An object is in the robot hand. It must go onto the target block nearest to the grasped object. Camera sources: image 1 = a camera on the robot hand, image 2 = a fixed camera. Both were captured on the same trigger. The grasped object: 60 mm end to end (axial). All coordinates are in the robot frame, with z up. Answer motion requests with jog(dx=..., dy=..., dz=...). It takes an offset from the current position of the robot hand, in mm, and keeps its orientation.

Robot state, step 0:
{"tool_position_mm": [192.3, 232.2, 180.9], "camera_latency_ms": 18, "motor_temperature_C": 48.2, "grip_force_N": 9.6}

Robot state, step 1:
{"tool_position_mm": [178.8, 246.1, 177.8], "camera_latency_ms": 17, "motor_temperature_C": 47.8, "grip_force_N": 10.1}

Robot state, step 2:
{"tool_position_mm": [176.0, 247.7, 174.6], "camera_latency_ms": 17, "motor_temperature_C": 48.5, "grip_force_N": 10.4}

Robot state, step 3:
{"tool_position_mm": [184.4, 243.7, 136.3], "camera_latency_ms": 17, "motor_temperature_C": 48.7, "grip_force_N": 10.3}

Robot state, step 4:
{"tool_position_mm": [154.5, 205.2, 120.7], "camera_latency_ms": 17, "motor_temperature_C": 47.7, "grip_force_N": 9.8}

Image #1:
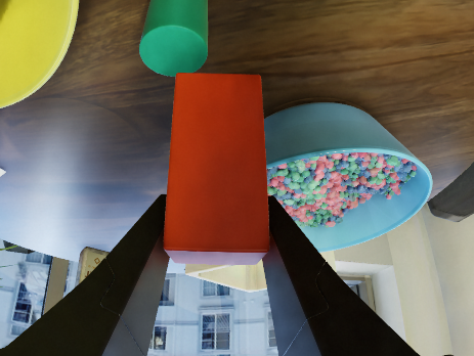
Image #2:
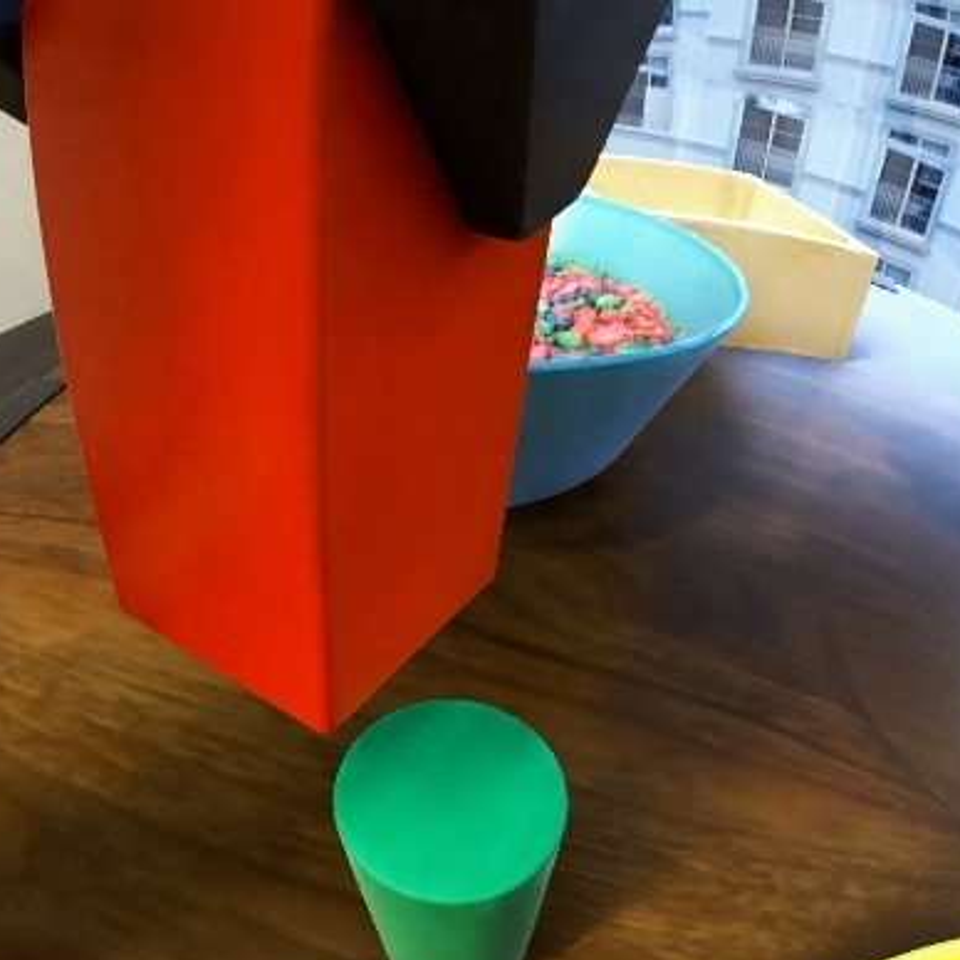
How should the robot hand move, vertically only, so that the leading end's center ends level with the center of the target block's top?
jog(dx=0.0, dy=0.0, dz=-22.4)

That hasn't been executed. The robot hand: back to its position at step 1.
jog(dx=24.3, dy=40.9, dz=57.1)

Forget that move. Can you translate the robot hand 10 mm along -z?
jog(dx=0.0, dy=0.0, dz=-10.0)
